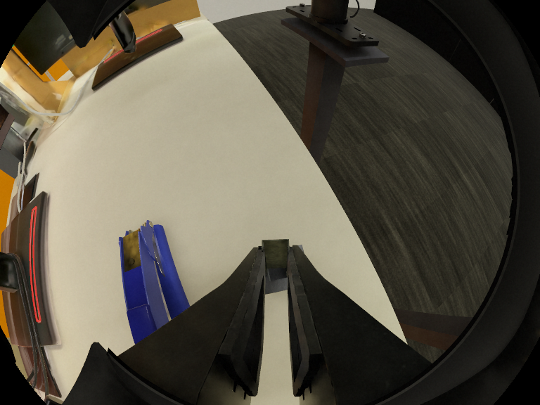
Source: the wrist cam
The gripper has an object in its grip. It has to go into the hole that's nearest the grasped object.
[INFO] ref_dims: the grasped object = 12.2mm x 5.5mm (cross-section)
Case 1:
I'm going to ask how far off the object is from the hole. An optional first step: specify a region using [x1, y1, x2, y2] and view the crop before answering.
[240, 220, 340, 320]
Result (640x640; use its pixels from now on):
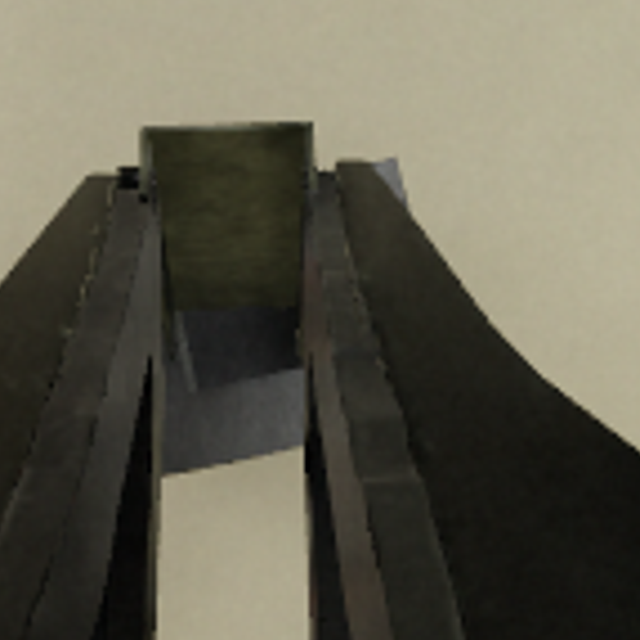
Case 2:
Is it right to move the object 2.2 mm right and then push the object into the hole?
Not yet. Swing the object's back end 18.5° down in the image, pivoting on its lower end. Turn it 10.9° counterclockwise, as seen from its back end. Then make that move, and slide it straight in.
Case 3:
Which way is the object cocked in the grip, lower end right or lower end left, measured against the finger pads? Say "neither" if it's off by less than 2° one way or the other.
neither
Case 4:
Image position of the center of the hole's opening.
[259, 328]
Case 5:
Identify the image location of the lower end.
[236, 331]
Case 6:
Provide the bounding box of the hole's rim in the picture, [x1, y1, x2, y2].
[168, 263, 351, 392]
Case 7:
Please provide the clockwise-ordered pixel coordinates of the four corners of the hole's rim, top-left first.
[168, 300], [329, 263], [351, 355], [188, 392]
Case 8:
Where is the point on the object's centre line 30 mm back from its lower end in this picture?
[228, 183]
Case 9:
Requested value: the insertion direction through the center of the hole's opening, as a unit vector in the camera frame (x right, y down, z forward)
[0.05, 0.37, 0.93]
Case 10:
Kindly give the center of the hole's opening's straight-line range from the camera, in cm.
12.8 cm
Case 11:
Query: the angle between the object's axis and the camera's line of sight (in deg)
20.8°
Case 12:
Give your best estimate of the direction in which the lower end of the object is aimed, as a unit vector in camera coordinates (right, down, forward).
[0.05, 0.64, 0.77]
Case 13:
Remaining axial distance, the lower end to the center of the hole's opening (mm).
Unclear when looking along the axis: roughly 0 to 12 mm. A side view would help.
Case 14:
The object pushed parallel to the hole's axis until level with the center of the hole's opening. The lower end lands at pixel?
[237, 333]
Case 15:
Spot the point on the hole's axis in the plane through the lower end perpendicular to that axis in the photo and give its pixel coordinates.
[260, 326]
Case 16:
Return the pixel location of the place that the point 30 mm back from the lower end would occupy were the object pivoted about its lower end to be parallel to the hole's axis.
[231, 314]
